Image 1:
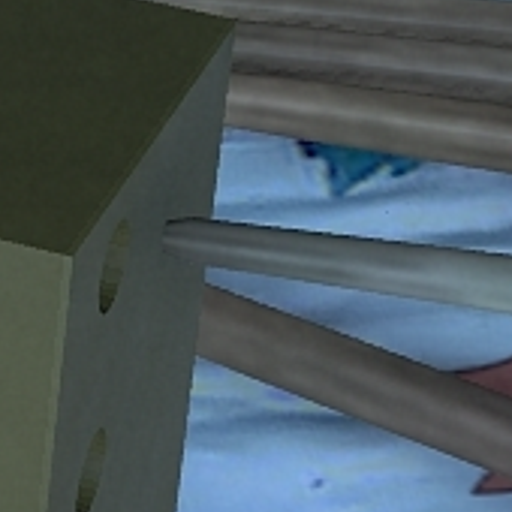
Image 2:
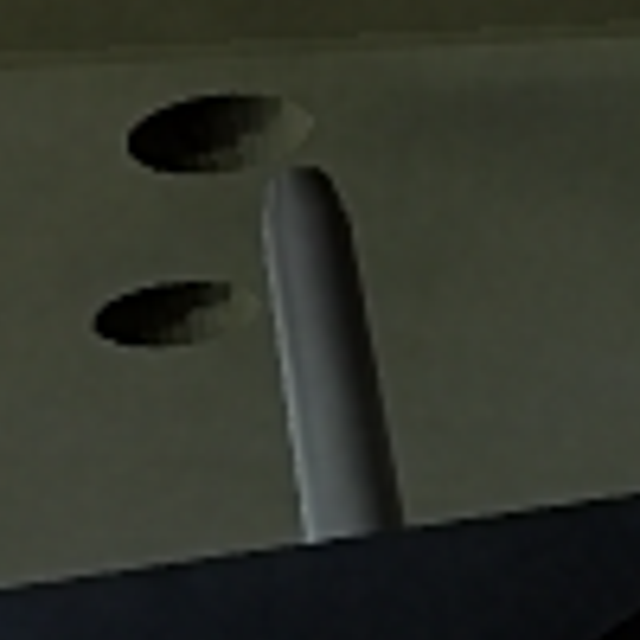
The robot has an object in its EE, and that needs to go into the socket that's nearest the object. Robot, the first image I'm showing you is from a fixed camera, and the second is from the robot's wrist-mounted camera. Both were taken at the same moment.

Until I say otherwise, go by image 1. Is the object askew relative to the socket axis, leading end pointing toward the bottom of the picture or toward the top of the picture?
down

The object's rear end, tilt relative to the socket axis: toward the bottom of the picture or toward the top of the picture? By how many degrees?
up, 5°

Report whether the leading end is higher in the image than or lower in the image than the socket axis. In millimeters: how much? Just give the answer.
higher, 3.2 mm

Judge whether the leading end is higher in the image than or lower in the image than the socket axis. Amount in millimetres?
higher, 3.2 mm

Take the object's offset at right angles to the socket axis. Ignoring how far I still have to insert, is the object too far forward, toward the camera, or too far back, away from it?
It's too far back.

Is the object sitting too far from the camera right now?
Yes

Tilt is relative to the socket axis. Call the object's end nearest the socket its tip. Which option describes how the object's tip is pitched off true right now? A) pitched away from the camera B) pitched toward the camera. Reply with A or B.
A
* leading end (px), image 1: [166, 236]
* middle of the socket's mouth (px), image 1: [114, 266]
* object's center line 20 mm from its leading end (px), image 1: [420, 271]
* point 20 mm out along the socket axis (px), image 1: [366, 326]
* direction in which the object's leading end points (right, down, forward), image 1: [-0.92, -0.10, 0.39]
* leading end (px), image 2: [299, 184]
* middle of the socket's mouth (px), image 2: [219, 135]
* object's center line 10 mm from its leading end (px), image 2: [335, 407]
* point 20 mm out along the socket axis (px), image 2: [300, 601]
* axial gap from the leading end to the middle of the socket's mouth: 3.3 mm
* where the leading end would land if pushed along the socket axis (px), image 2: [286, 108]
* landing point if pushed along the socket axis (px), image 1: [126, 227]

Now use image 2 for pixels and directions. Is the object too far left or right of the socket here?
right

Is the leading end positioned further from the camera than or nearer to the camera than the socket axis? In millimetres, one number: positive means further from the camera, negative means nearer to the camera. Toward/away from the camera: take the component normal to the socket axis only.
-1.7

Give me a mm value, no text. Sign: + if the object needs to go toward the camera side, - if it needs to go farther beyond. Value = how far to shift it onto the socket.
-1.7
